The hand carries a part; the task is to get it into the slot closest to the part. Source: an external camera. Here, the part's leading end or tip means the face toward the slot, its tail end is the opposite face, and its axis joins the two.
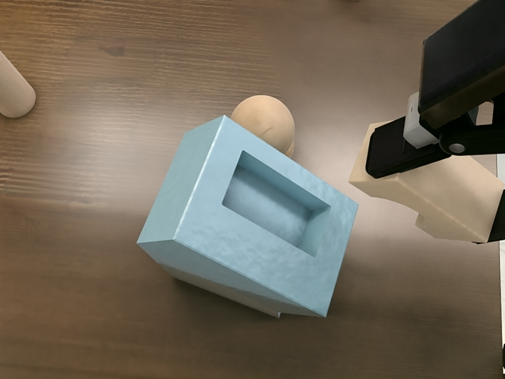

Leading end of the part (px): [403, 183]
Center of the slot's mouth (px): [280, 205]
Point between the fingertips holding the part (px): [415, 190]
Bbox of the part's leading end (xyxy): [346, 123, 452, 239]
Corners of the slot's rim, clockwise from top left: [242, 149], [331, 206], [315, 258], [221, 204]
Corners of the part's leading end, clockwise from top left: [369, 123], [452, 184], [434, 239], [346, 182]
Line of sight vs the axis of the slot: 37°
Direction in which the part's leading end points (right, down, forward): [-0.50, 0.01, 0.86]
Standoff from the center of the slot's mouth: 49.8 mm
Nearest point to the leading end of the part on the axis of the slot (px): [349, 194]
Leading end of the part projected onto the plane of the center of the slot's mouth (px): [331, 195]
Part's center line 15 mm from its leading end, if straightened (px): [429, 179]
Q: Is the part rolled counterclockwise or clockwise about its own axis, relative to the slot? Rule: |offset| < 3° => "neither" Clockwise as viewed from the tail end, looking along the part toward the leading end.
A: neither
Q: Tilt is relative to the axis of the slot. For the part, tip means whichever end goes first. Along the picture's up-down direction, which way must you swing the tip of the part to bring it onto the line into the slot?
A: Downward
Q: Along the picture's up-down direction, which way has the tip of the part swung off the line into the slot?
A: Upward
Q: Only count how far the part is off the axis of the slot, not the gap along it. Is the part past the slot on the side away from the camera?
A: Yes
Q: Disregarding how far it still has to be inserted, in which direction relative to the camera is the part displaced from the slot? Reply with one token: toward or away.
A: away
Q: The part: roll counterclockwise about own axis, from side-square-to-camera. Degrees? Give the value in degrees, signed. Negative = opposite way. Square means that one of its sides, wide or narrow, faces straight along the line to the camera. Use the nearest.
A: -28
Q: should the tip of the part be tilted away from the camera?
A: no
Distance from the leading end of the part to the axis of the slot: 35.2 mm
